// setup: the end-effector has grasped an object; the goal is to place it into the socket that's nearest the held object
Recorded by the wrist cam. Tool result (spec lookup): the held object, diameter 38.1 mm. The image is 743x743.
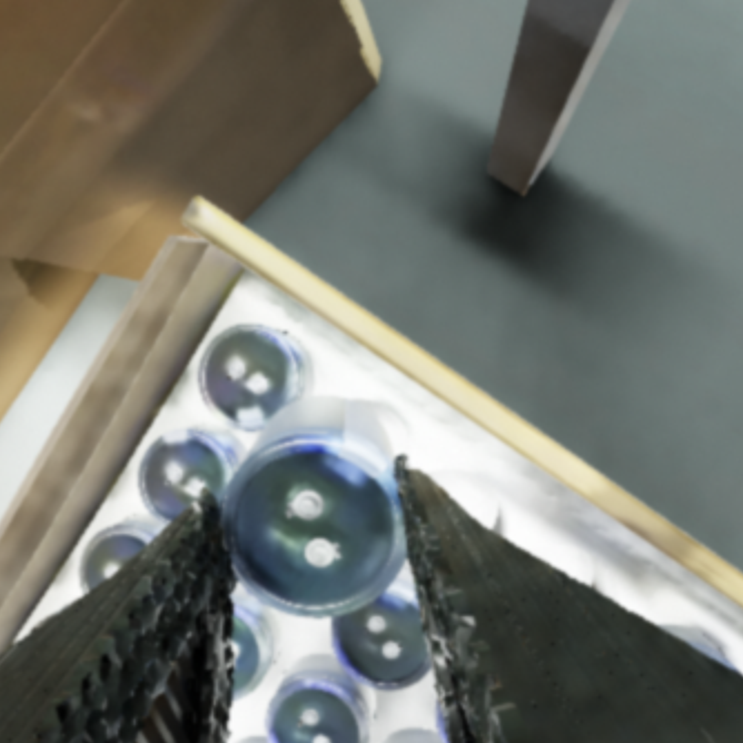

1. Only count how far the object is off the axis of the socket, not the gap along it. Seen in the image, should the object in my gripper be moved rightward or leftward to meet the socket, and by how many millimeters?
Rightward, 1 mm
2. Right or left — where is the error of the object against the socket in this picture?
Left
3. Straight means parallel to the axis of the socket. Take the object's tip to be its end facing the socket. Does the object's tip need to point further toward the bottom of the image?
Yes
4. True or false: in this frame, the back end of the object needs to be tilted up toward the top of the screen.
True
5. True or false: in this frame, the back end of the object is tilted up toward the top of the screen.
False
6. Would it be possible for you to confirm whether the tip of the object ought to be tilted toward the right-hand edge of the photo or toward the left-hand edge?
It ought to be tilted toward the right-hand edge.
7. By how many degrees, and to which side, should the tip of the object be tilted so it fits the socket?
8° to the right
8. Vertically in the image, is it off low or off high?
High
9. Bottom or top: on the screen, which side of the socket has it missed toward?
top
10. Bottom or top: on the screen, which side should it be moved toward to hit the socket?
bottom
